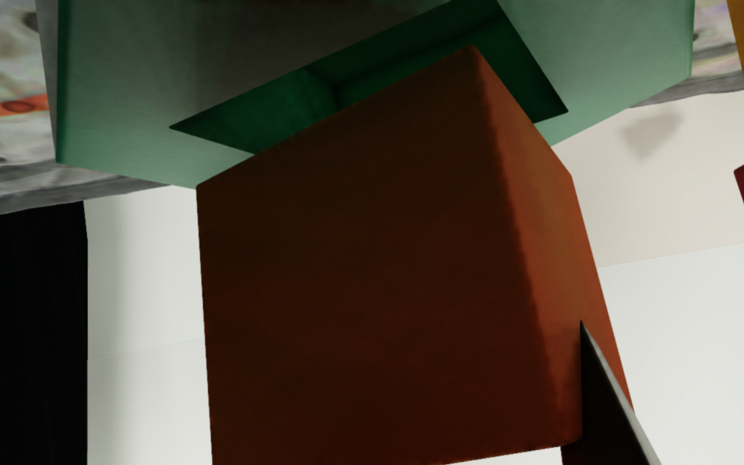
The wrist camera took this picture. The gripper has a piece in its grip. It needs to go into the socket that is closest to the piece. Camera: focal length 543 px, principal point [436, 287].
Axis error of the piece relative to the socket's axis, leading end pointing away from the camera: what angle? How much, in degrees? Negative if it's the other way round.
11
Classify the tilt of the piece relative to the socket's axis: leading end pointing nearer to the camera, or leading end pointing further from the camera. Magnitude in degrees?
Further, 11 degrees
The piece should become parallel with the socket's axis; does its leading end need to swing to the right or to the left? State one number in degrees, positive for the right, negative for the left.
0
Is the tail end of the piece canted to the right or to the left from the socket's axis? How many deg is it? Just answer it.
0 degrees
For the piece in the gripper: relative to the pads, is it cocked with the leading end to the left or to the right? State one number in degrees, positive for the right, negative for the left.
-1
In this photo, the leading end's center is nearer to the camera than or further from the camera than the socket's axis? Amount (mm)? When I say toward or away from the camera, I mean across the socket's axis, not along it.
Further, 7.3 mm
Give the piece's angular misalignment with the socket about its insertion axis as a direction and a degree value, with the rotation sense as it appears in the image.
anticlockwise 2 deg
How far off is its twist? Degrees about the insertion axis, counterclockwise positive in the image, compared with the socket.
+2
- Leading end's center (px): [402, 178]
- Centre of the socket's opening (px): [394, 118]
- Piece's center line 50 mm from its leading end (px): [444, 417]
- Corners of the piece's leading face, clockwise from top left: [193, 184], [472, 38], [571, 173], [366, 250]
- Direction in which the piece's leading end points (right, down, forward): [-0.17, -0.95, 0.27]
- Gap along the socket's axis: 10.1 mm
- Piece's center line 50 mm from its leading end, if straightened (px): [444, 414]
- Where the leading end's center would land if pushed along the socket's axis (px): [394, 132]
